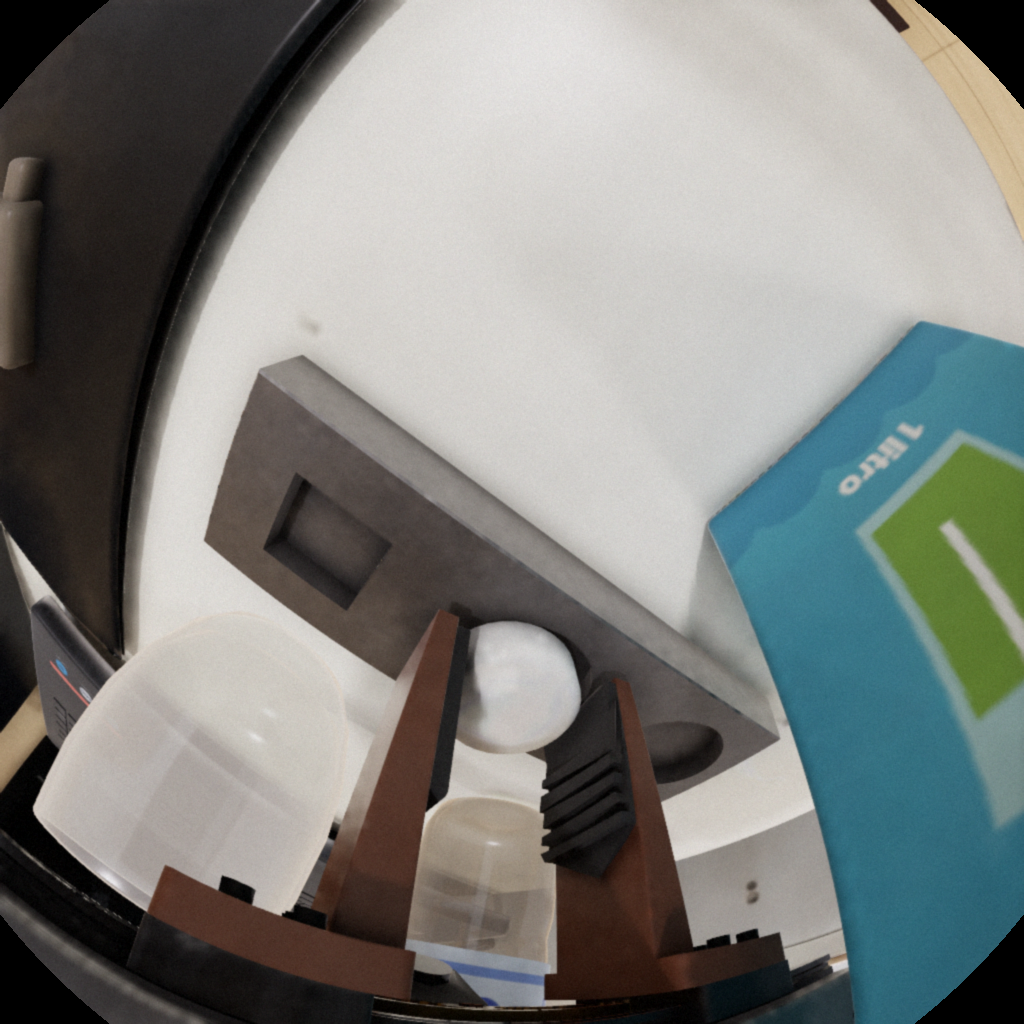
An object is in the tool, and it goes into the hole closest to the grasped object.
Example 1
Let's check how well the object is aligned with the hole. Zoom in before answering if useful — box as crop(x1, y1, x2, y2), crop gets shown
crop(360, 540, 650, 830)
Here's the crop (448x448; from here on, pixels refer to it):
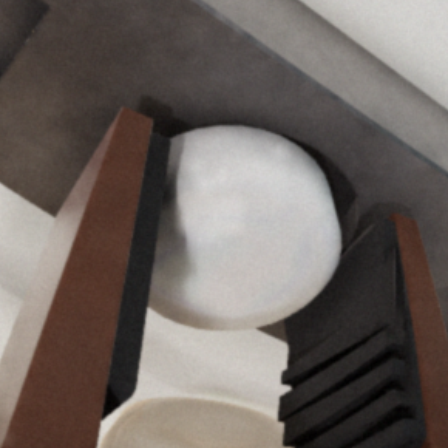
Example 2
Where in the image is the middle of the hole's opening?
(242, 211)
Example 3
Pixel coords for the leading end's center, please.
(225, 210)
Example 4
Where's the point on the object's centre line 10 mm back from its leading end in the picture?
(229, 255)
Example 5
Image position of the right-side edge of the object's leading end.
(328, 215)
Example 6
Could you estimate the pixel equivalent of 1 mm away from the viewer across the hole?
4.1
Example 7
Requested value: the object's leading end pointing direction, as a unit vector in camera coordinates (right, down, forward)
[-0.06, -0.33, 0.94]
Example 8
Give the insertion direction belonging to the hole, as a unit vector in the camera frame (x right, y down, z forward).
[0.13, -0.46, 0.88]
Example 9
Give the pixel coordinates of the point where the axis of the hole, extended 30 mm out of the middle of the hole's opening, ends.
(212, 375)
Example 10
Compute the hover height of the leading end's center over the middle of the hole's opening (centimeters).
0.4 cm
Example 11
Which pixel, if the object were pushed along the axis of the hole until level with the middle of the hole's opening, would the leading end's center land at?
(229, 191)
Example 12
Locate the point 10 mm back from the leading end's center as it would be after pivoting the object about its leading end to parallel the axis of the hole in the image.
(215, 261)
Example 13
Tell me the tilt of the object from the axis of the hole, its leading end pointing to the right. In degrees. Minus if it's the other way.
-9.9
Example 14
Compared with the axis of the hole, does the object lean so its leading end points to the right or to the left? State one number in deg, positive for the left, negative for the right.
9.9
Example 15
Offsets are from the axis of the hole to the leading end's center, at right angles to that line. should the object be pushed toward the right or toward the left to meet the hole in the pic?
toward the right
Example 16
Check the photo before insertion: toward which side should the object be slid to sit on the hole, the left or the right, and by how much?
The right, 3 mm
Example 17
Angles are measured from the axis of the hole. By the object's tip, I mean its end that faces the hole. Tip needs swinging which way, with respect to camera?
Toward the camera.
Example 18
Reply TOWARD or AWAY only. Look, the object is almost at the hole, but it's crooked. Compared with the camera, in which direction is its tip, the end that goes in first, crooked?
AWAY
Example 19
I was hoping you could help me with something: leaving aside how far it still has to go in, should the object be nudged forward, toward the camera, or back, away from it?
back
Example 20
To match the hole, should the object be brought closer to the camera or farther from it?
Farther
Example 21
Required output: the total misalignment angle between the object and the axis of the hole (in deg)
13.9°
